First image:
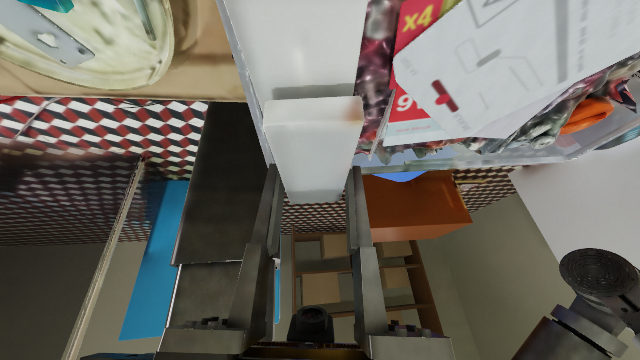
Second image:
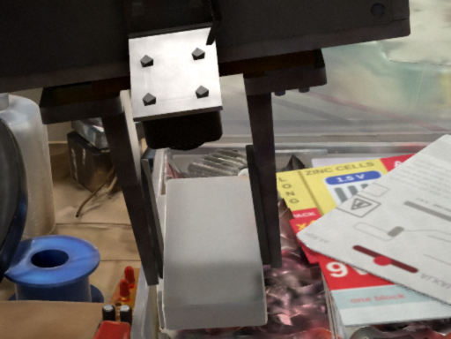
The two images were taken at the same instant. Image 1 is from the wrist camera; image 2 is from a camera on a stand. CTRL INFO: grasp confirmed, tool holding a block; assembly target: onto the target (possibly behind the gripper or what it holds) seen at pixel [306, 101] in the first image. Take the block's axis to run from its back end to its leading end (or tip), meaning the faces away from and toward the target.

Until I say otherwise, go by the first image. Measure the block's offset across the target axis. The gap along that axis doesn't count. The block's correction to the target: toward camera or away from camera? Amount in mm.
Toward camera, 30.1 mm.

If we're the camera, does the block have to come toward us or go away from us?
toward us

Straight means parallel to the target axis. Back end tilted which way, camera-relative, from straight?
Away from the camera.

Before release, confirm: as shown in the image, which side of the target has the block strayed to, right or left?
Right

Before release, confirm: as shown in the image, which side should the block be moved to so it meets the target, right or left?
Left

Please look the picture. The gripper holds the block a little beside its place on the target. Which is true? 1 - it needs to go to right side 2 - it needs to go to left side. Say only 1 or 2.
2
